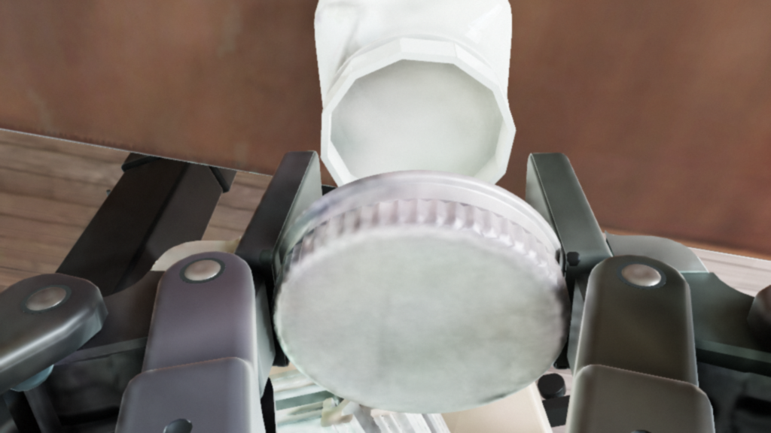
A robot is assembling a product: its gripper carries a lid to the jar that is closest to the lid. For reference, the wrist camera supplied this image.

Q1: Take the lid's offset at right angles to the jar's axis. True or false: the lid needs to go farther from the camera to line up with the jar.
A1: False

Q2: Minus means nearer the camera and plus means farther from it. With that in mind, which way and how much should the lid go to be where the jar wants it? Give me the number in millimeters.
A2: -3.7 mm

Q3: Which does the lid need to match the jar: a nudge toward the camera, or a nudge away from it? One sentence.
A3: It needs a nudge toward the camera.

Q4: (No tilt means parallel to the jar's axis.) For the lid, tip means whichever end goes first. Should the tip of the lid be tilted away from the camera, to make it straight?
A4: Yes
